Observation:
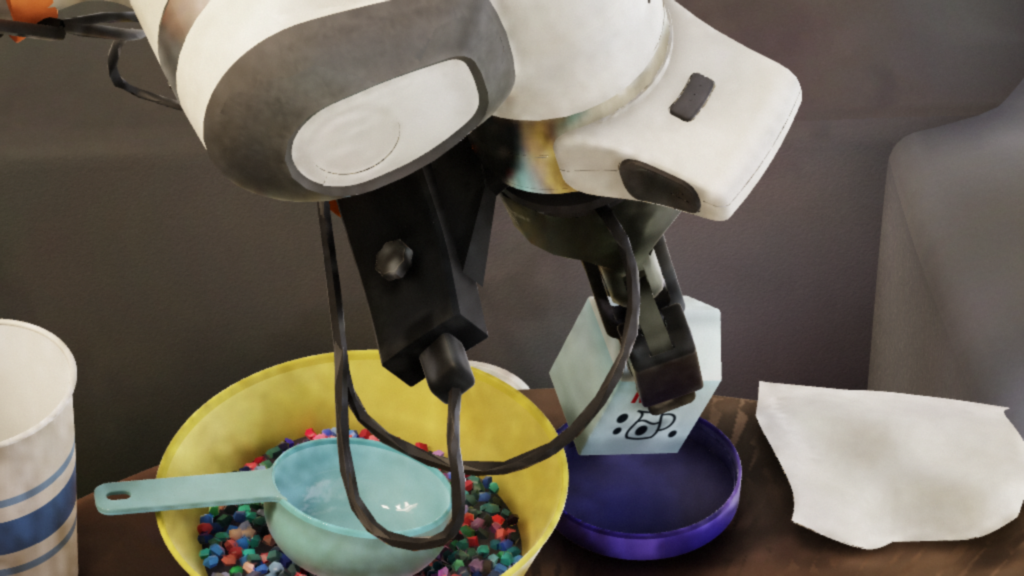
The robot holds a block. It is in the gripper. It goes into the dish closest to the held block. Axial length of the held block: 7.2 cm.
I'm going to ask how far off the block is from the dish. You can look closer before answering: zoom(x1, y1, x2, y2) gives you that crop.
zoom(320, 116, 780, 576)
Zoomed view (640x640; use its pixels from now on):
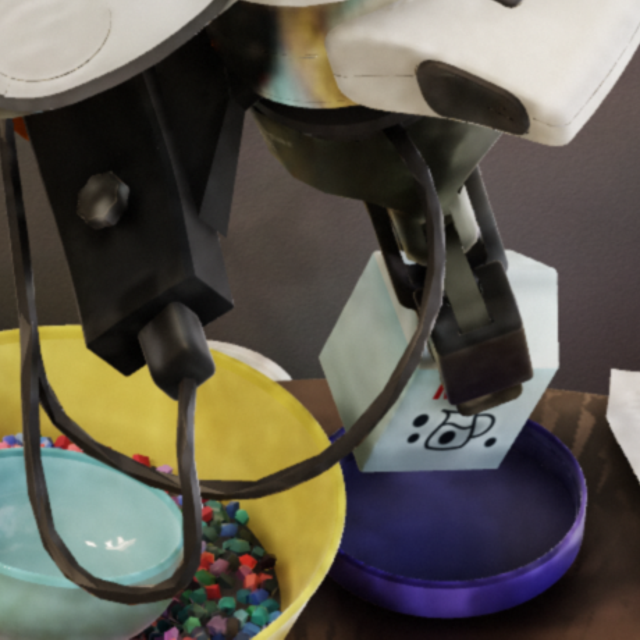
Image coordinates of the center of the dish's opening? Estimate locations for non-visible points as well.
[444, 488]
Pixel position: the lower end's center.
[407, 413]
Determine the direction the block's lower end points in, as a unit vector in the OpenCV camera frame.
[-0.31, 0.64, 0.70]
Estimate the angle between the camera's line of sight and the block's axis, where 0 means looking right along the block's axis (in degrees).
44°
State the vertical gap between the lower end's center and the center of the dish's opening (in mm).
14 mm
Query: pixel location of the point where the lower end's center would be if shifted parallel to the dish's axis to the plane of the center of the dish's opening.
[407, 446]
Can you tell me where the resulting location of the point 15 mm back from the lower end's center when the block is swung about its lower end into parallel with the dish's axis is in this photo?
[407, 378]
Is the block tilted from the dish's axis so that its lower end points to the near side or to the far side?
far side
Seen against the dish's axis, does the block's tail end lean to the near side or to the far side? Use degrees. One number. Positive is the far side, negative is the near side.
-10
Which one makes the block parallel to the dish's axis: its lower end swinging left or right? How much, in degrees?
right, 20°
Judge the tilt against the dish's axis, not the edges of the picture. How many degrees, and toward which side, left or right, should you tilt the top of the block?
20 degrees, left
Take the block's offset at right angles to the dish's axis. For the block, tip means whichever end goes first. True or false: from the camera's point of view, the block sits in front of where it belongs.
False
